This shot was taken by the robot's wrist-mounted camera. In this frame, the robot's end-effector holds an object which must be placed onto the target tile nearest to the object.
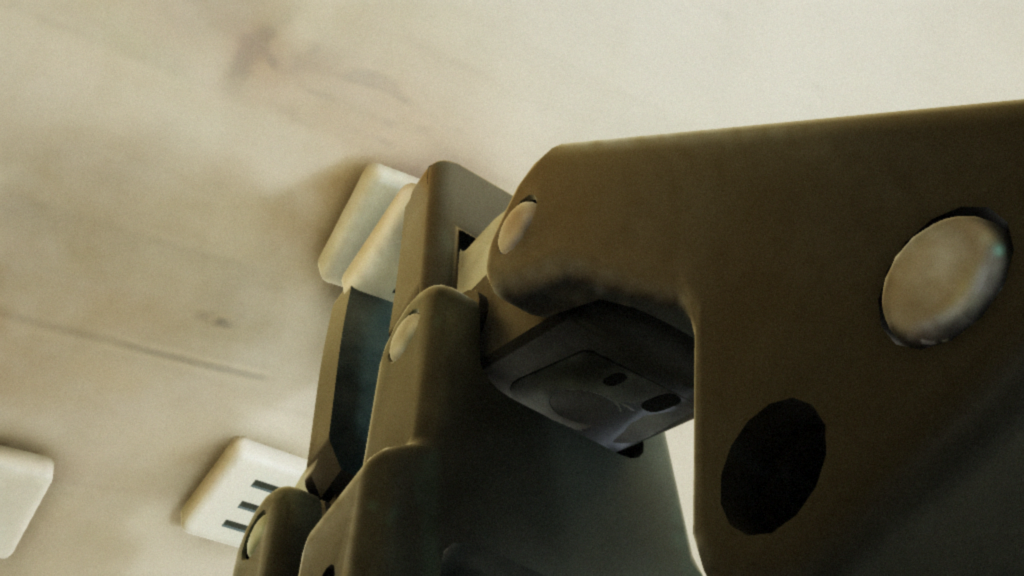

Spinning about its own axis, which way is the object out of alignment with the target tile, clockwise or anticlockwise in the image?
It's out clockwise.
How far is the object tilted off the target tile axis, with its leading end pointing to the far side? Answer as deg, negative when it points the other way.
-6
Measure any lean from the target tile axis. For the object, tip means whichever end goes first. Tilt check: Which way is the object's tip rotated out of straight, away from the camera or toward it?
The tip is rotated 6° toward the camera.
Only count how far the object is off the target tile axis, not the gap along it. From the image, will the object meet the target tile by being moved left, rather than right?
Yes
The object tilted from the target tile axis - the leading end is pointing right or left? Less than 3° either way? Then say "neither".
right
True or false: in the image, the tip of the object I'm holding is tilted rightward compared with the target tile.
True
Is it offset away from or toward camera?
Toward
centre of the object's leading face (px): [430, 253]
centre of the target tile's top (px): [404, 248]
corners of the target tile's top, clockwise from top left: [374, 172], [490, 215], [431, 317], [316, 282]
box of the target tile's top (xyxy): [316, 172, 490, 317]
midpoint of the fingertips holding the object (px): [443, 266]
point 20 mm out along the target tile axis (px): [434, 327]
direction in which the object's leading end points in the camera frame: [-0.24, -0.64, 0.73]
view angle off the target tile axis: 33°
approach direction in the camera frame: [-0.28, -0.54, 0.79]
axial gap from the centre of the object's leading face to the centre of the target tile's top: 7.5 mm
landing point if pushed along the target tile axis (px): [419, 227]
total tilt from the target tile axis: 7°
